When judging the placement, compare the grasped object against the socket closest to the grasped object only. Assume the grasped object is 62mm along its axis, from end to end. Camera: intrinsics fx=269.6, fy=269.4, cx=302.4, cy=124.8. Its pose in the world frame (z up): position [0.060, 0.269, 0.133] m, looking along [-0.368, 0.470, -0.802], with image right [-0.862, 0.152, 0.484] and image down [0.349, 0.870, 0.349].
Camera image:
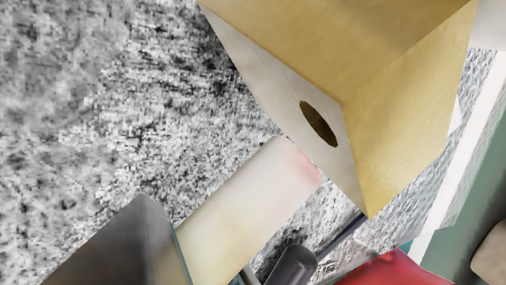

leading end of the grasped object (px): [300, 155]
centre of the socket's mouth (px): [317, 124]
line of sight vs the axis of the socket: 75.7°
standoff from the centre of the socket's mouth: 10.4 mm
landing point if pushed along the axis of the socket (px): [341, 122]
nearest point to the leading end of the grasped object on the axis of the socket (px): [285, 149]
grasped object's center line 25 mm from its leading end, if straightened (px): [186, 248]

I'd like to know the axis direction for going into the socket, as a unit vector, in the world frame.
[-0.95, -0.31, 0.00]

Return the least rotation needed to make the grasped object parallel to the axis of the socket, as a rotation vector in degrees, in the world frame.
[-1, 4, -4]

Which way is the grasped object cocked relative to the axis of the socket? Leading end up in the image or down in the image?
up

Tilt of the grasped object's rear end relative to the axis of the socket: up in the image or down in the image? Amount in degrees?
down, 6.2°

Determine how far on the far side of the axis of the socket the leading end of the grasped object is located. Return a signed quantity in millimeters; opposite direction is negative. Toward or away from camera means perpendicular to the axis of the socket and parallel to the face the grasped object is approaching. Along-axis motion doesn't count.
-15.5

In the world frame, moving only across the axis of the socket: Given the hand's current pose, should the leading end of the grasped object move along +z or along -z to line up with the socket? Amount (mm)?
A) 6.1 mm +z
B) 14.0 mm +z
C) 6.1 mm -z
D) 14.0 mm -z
D

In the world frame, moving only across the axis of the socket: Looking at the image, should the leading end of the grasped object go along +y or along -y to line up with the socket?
+y
